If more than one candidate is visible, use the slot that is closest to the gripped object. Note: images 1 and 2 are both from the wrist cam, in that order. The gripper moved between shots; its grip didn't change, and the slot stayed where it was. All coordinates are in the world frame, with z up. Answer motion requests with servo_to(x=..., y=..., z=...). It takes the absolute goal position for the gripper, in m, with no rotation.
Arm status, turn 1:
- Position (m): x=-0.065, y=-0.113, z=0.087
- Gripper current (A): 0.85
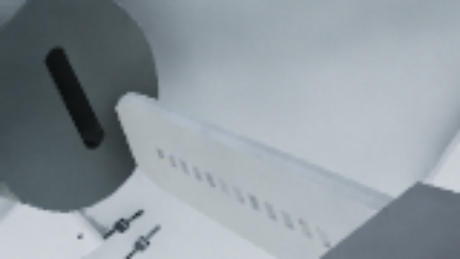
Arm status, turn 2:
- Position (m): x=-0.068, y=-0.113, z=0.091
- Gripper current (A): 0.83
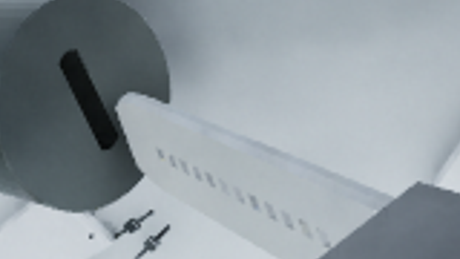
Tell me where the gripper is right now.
x=-0.068, y=-0.113, z=0.091

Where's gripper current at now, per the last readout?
0.83 A
